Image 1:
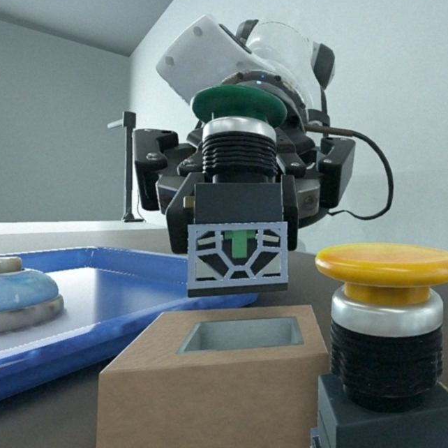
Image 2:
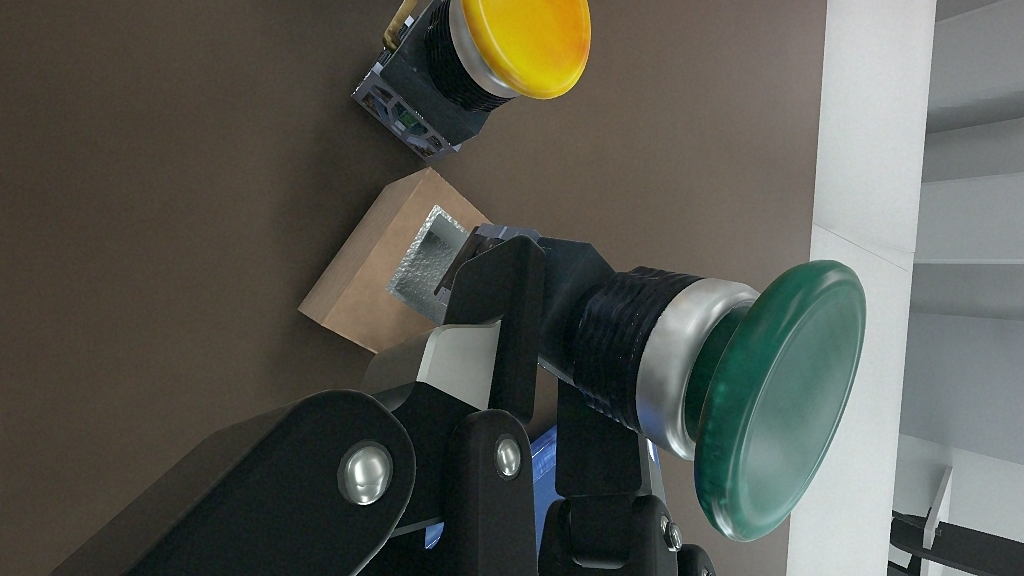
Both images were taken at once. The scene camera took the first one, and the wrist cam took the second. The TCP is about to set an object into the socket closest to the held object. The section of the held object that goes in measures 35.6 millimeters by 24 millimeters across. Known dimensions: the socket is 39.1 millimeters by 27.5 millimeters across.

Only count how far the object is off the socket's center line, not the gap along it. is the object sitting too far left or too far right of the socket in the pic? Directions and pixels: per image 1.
too far left
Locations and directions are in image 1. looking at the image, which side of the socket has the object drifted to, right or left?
left
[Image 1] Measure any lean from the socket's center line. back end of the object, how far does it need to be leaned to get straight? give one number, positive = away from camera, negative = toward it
-8°
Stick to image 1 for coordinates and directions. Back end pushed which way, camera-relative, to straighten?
Toward the camera.
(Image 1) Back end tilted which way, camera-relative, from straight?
Away from the camera.
